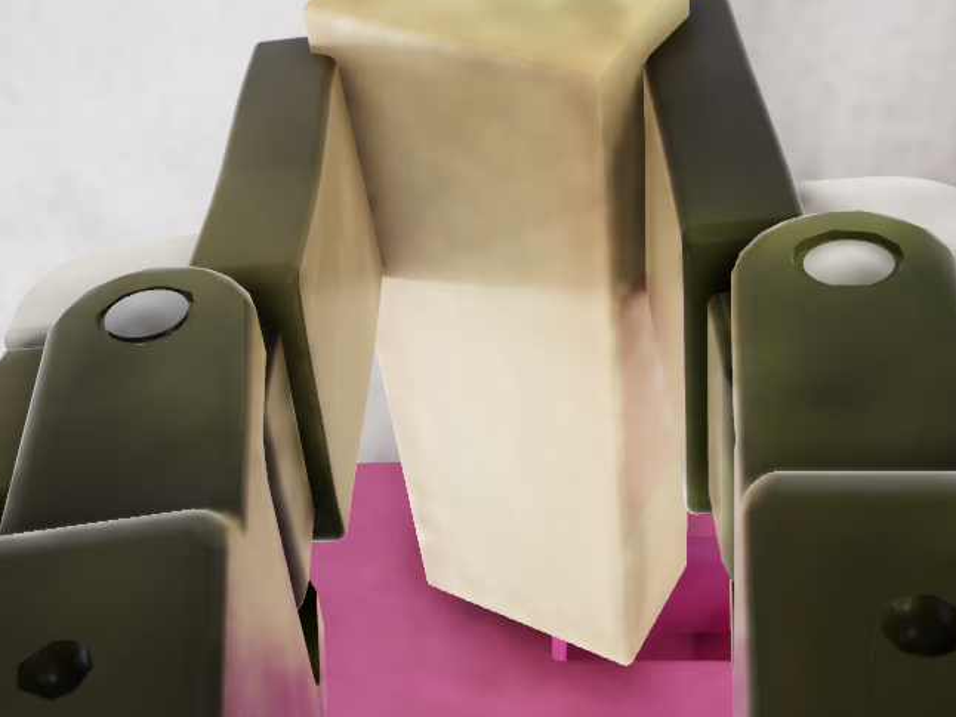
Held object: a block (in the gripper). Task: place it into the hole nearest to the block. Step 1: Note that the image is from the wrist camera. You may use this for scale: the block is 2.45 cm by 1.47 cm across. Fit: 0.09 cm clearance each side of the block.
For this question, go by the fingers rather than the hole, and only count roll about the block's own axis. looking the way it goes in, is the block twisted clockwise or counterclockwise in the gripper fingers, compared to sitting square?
clockwise

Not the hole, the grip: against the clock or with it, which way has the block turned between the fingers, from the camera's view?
with

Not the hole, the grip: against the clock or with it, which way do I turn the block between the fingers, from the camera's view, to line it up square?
against

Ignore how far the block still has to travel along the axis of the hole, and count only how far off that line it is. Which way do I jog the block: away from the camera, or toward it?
away

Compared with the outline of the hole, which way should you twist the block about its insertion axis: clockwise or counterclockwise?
Twist it counterclockwise.

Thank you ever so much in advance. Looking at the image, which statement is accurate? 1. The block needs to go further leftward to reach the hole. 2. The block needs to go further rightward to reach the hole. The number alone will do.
2
